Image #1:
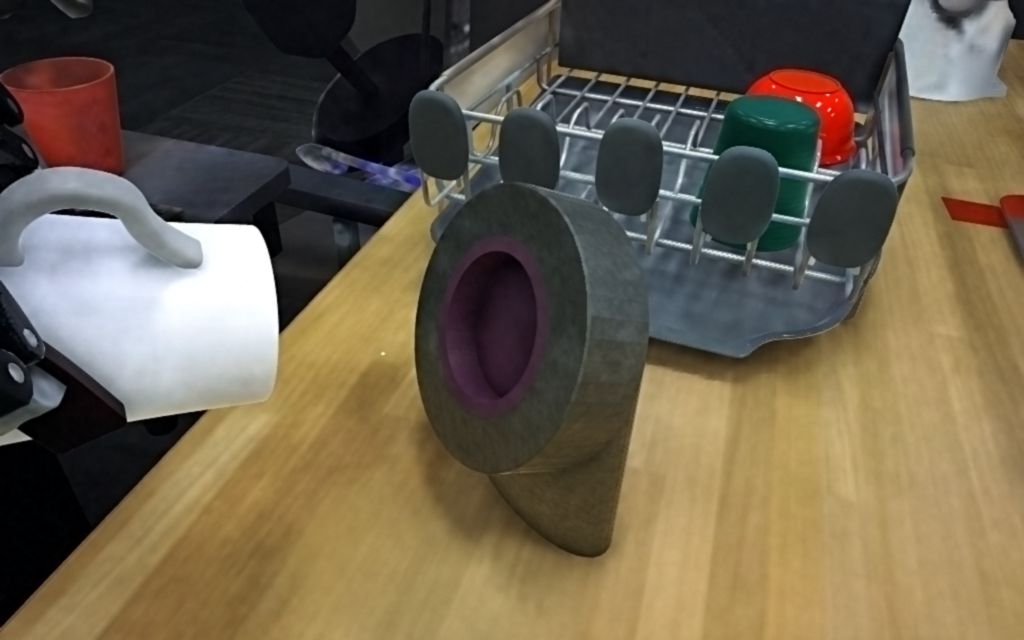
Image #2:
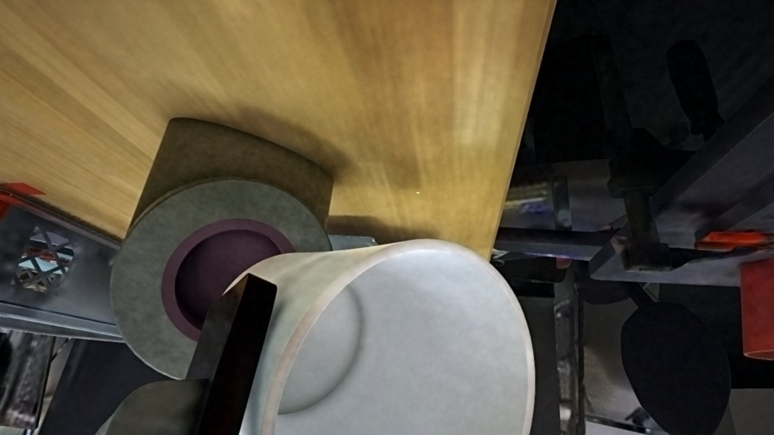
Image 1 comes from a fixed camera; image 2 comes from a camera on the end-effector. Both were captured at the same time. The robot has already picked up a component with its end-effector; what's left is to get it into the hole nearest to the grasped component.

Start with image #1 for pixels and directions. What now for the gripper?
Swing the component's tail end 9° toward the top of the picture and 6° to the near side, pivoting on its leading end. Move the component 4 mm toward the top of the picture and 8 mm to the near side. Then push it straight in.
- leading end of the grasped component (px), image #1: (257, 313)
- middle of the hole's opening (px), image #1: (488, 325)
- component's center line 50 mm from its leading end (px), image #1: (98, 323)
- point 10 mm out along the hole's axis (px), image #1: (469, 323)
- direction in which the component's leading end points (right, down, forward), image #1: [0.85, -0.07, 0.52]
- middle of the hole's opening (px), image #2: (236, 283)
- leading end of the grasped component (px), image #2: (293, 333)
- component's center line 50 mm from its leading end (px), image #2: (354, 366)
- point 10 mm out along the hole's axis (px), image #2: (239, 288)
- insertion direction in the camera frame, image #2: [-0.48, -0.12, 0.87]
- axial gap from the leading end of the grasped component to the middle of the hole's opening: 97 mm
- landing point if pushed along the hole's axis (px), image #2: (249, 273)
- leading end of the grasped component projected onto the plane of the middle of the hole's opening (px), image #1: (476, 334)
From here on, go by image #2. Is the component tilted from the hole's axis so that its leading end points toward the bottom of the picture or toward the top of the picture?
down
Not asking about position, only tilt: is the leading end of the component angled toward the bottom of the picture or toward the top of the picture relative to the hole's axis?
down
